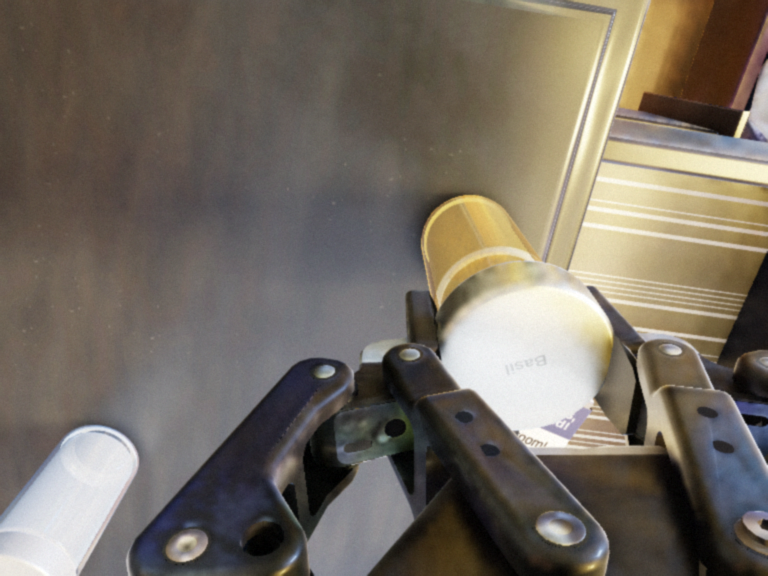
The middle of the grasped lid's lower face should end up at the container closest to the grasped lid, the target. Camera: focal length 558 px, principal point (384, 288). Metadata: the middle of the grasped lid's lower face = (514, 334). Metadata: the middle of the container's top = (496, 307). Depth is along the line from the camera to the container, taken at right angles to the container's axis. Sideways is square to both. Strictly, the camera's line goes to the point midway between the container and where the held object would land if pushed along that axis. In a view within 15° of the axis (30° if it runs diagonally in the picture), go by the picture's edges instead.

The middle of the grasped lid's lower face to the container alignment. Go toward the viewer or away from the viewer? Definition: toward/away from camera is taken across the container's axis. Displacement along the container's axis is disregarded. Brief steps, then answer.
Leading end at (514, 334), container at (496, 307)
Gap along the axis ≈ 44.9 mm
Pushed straight on, it lands at (485, 271)
Its miss has a component of 37.6 px toward the viewer
Scale that way ≈ 2.61 px/mm
Offset = 37.6 / 2.61 = 14.4 mm
Answer: away
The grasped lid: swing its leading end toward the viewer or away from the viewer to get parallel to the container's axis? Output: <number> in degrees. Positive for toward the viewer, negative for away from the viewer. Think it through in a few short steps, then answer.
Leading end at (514, 334)
10 mm back along its center line: (522, 356)
If it were straight, that would be at (522, 354)
The difference has a component of 2.5 px away from the viewer
At about 3.41 px/mm, that's 2.5 / 3.41 = 0.7 mm
Its back end leans asin(0.7 / 10) = 4° that way, so its leading end points toward the viewer
Answer: -4
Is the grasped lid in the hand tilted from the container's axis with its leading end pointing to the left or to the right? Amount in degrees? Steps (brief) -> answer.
Leading end at (514, 334)
10 mm back along its center line: (522, 356)
If it were straight, that would be at (522, 354)
The difference has a component of 1.2 px to the left
At about 4.07 px/mm, that's 1.2 / 4.07 = 0.3 mm
Its back end leans asin(0.3 / 10) = 2° that way, so its leading end points to the right
Answer: right, 2°
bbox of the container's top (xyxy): [437, 250, 556, 358]
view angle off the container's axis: 28°
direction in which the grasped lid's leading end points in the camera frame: [-0.01, -0.48, 0.88]
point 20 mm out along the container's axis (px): (508, 334)
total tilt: 5°
